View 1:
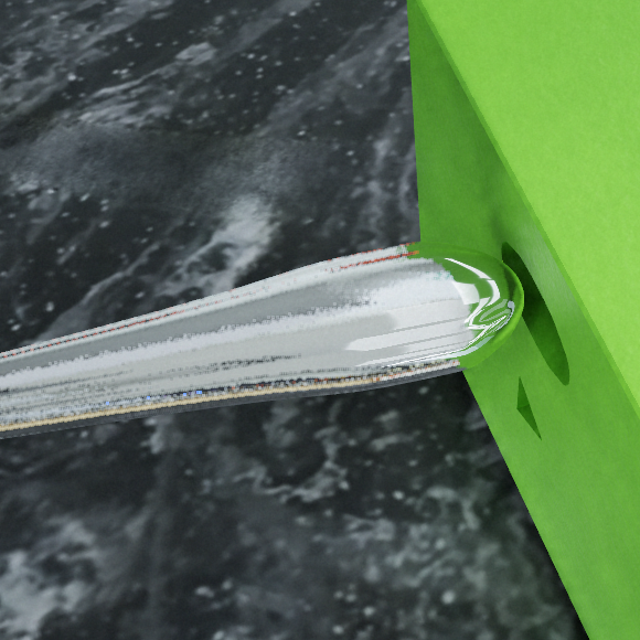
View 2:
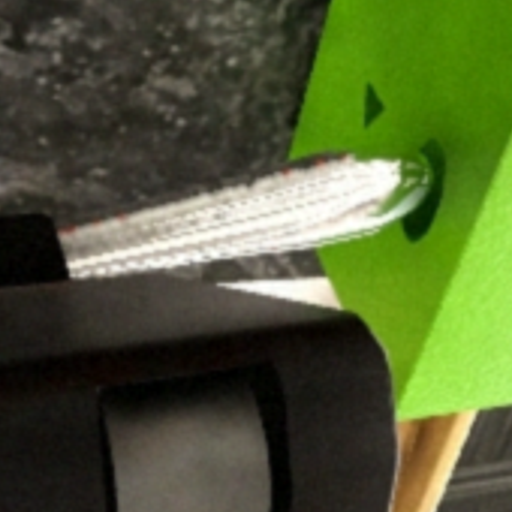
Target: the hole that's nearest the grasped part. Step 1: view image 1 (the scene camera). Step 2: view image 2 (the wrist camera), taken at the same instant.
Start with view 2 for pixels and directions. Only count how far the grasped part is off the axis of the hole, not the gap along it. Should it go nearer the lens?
No

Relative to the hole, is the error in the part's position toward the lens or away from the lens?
Toward the lens

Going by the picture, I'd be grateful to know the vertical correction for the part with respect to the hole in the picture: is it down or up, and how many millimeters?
Down, 2.7 mm

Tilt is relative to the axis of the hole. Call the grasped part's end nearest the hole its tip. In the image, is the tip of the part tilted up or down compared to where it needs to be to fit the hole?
up

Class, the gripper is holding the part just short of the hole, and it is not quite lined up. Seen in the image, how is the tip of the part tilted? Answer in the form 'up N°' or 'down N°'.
up 7°

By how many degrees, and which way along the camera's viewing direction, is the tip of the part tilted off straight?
8° away from the camera

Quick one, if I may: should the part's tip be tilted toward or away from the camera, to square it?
Toward
